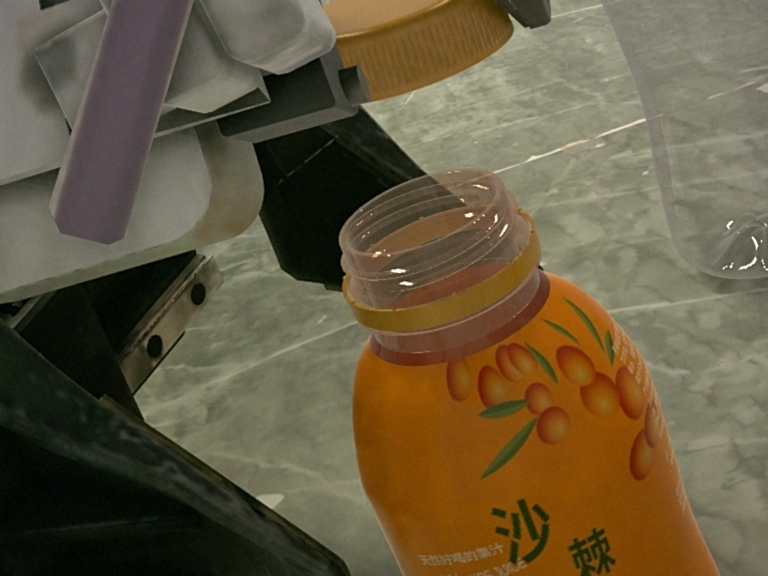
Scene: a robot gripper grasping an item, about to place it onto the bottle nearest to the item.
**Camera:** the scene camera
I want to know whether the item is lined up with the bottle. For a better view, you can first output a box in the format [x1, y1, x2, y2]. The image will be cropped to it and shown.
[250, 30, 660, 440]
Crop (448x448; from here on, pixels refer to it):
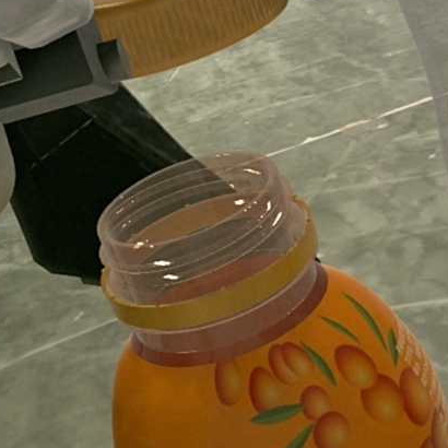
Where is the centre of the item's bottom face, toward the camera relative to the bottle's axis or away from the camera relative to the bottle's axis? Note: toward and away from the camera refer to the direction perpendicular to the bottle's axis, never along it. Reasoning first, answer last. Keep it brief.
Bottom at (176,35), bottle at (186,197)
Gap along the axis ≈ 29.7 mm
Pushed straight on, it lands at (232,183)
Its miss has a component of 3.6 px toward the camera
Scale that way ≈ 2.18 px/mm
Offset = 3.6 / 2.18 = 1.7 mm
=> toward
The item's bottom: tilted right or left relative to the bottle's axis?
left
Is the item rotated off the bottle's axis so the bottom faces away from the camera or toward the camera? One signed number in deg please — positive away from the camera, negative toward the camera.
-4
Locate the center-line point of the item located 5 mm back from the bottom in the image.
(167,8)
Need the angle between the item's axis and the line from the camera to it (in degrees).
76°
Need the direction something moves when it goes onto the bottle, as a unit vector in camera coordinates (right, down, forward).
[0.34, 0.84, 0.42]
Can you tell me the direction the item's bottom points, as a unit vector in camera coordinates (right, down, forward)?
[0.32, 0.88, 0.35]
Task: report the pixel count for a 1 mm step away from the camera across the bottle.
2.2
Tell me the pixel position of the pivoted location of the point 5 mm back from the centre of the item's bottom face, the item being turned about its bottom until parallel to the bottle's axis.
(167,9)
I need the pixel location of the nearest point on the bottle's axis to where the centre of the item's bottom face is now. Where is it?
(129,50)
